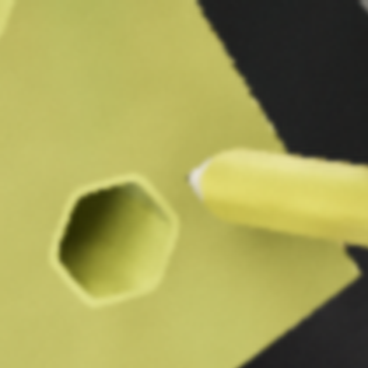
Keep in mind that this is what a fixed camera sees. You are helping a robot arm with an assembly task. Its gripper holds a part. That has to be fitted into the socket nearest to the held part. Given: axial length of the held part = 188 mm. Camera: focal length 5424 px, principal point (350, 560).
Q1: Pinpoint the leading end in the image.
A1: (188, 177)
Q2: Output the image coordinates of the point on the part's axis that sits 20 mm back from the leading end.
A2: (262, 189)
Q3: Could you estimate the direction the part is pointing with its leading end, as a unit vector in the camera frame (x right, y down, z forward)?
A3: [-0.38, -0.12, 0.92]
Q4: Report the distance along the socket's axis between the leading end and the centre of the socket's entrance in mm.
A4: 0.3 mm
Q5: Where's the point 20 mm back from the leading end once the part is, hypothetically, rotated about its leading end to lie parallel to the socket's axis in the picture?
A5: (269, 227)
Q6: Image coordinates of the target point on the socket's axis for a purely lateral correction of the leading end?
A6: (115, 241)
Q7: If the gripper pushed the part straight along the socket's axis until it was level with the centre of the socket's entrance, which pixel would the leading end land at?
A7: (187, 177)
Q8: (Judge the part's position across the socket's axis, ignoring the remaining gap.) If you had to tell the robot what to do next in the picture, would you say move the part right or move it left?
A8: I'd say move it left.
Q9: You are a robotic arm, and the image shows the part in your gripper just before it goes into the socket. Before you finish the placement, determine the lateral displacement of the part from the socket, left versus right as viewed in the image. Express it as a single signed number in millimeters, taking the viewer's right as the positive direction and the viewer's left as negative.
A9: +7.9 mm
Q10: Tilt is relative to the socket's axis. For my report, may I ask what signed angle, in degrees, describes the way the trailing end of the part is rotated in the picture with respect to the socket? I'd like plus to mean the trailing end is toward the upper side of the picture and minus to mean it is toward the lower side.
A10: +11°
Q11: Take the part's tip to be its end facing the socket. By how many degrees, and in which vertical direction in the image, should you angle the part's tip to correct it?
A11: 11° up
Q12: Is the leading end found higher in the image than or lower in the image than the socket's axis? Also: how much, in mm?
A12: higher, 5.6 mm
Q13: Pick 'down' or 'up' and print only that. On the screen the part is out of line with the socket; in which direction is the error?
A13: up
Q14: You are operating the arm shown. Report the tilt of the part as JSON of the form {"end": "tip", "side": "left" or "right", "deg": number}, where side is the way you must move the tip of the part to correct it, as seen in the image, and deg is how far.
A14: {"end": "tip", "side": "left", "deg": 2}
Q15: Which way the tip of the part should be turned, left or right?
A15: It should be turned to the left.
